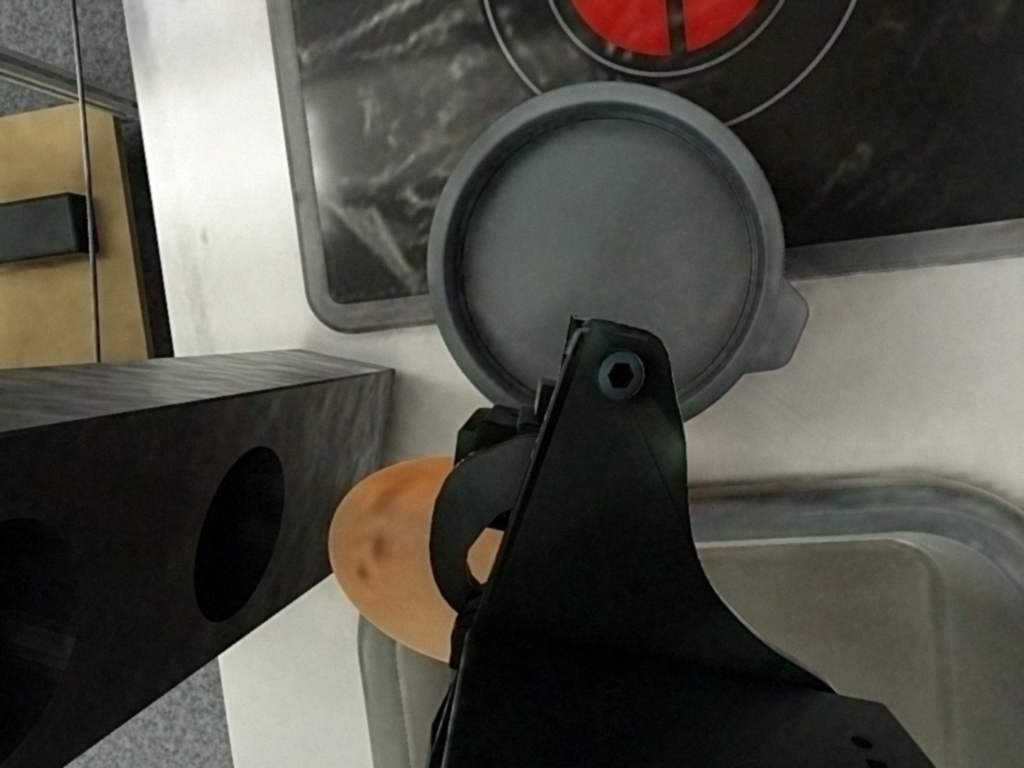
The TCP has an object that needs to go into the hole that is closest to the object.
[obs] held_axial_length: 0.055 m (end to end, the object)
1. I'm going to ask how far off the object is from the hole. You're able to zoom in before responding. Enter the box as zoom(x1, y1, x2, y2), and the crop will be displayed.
zoom(130, 250, 560, 680)
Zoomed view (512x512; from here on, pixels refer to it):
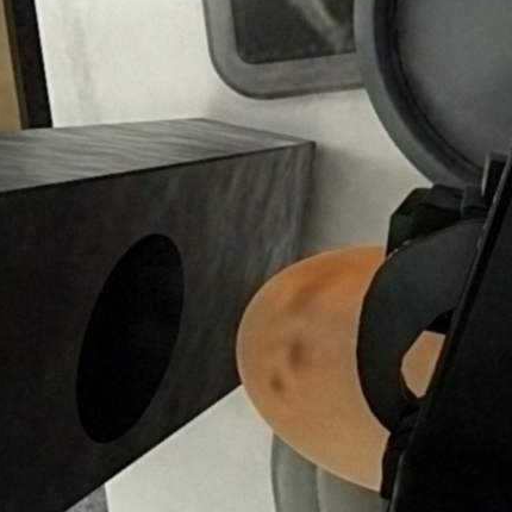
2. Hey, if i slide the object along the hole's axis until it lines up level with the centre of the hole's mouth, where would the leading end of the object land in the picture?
(145,302)
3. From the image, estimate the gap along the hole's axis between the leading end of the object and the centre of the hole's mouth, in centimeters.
1.7
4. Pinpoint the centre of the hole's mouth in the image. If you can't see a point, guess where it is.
(135,337)
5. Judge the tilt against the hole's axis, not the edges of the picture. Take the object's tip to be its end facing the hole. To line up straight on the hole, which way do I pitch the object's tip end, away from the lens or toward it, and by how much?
Away from the lens, 6°
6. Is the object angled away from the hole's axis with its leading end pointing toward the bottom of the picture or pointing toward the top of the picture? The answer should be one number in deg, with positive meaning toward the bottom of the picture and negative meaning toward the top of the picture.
-1
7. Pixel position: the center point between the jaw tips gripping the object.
(477,362)
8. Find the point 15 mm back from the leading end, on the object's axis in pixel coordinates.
(334,350)
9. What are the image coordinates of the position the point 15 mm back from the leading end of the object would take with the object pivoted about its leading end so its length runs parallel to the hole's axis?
(332,348)
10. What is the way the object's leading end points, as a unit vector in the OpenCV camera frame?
[-0.97, -0.24, 0.08]
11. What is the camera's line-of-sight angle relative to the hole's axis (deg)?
65
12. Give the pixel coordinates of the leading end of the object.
(241,325)
